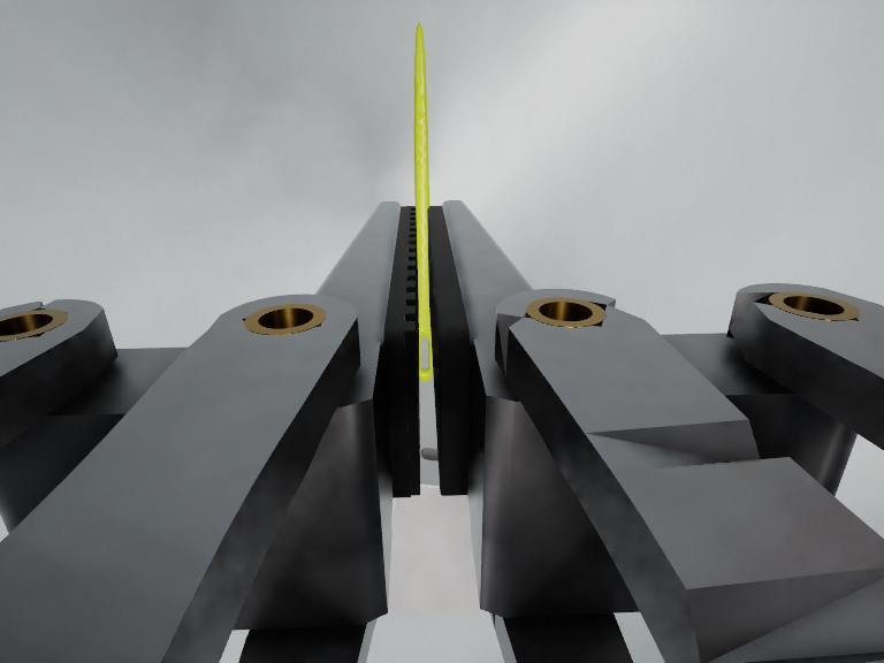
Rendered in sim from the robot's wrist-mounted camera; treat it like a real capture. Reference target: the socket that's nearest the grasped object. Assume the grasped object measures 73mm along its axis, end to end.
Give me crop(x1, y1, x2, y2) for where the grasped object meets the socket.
crop(300, 260, 560, 520)
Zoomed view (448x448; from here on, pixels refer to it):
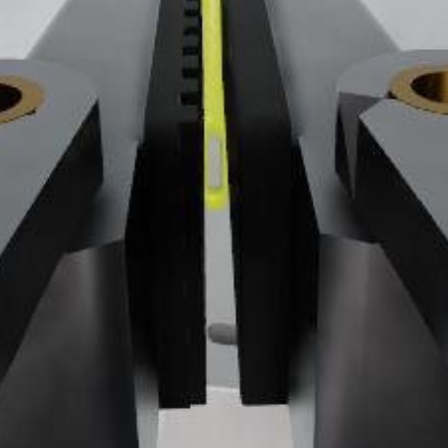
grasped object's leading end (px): [214, 208]
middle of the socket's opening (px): [227, 334]
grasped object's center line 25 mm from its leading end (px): [211, 38]
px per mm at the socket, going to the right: 7.0
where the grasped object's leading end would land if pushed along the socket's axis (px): [191, 315]
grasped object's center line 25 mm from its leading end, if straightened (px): [250, 42]

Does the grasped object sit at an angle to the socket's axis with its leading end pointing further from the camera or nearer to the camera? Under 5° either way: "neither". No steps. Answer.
neither

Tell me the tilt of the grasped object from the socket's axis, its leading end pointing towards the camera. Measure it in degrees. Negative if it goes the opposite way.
-1

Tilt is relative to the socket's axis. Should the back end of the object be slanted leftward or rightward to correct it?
It should be slanted rightward.

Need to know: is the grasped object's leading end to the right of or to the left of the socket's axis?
left

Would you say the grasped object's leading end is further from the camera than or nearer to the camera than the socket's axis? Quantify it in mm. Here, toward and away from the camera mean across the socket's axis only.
further, 2.1 mm

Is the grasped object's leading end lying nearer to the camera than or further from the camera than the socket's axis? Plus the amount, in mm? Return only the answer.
further, 2.1 mm
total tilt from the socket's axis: 11°
